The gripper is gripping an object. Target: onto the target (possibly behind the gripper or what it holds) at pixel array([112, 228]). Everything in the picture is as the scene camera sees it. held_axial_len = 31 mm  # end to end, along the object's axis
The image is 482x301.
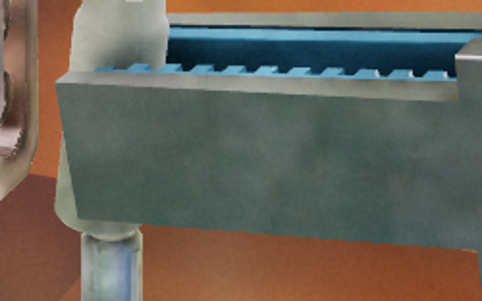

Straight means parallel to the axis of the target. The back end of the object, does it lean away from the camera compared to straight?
No
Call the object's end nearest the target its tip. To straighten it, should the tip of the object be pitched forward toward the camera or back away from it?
The tip should be pitched forward toward the camera.
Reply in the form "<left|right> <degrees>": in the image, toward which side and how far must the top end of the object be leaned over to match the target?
left 5.6
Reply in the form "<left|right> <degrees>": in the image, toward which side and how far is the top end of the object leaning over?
right 5.6
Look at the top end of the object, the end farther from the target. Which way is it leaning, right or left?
Right
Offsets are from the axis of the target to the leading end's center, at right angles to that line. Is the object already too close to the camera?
Yes
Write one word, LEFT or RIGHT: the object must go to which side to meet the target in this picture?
RIGHT
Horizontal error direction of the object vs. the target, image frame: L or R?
L
